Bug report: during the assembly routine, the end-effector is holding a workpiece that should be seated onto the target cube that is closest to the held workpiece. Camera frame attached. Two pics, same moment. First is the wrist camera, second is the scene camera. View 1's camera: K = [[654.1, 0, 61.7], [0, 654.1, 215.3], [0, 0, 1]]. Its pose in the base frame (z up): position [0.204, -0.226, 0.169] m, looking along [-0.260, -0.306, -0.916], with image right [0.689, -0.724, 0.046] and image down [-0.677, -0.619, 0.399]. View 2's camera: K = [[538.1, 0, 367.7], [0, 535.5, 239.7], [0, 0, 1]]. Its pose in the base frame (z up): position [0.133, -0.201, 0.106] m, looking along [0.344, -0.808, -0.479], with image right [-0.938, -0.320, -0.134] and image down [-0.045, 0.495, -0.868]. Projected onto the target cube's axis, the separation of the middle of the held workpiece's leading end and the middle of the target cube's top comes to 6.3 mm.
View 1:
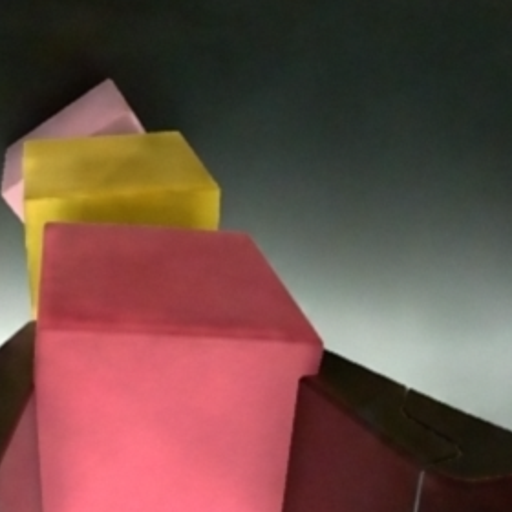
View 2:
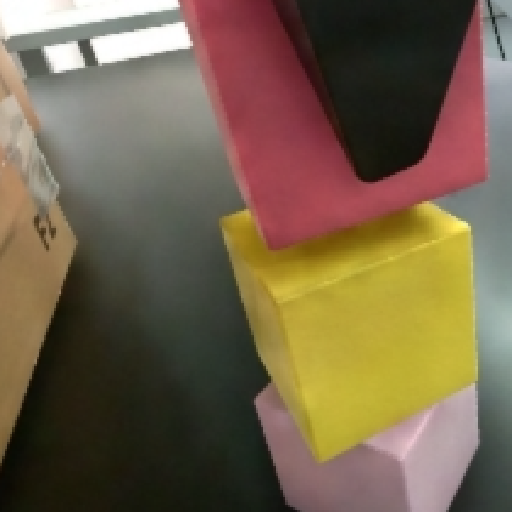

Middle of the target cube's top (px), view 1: x=123, y=279
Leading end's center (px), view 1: x=135, y=317
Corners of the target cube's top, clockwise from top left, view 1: x=21, y=198, x=222, y=186, x=213, y=351, x=34, y=363
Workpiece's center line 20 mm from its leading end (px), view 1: x=149, y=385
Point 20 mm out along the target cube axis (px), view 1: x=140, y=342
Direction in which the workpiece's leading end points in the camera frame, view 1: [0.00, -0.36, 0.93]
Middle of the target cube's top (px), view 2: x=334, y=220
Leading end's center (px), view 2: x=347, y=179
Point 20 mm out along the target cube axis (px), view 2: x=313, y=110
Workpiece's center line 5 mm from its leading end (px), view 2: x=342, y=153
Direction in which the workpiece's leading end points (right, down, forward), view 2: [0.15, 0.84, 0.53]
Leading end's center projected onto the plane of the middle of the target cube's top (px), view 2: x=352, y=210
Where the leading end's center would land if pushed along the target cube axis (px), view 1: x=130, y=299
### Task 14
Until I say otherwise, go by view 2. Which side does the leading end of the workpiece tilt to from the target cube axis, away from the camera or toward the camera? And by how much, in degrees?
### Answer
Away, 3°
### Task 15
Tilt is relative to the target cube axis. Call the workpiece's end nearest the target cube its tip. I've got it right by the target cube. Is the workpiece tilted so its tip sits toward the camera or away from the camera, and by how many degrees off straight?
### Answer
Tip away from the camera, 3°
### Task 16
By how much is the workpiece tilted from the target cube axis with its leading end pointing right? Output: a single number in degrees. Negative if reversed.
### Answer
+1
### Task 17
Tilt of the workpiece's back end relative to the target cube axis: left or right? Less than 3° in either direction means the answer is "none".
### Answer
none
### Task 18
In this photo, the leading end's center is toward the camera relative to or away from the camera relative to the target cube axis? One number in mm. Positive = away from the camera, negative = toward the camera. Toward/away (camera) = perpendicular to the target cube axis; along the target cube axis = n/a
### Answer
+2.6
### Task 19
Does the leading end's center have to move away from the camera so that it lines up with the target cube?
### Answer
No
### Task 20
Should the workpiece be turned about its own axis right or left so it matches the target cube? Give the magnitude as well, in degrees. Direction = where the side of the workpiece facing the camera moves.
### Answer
Right, 7°
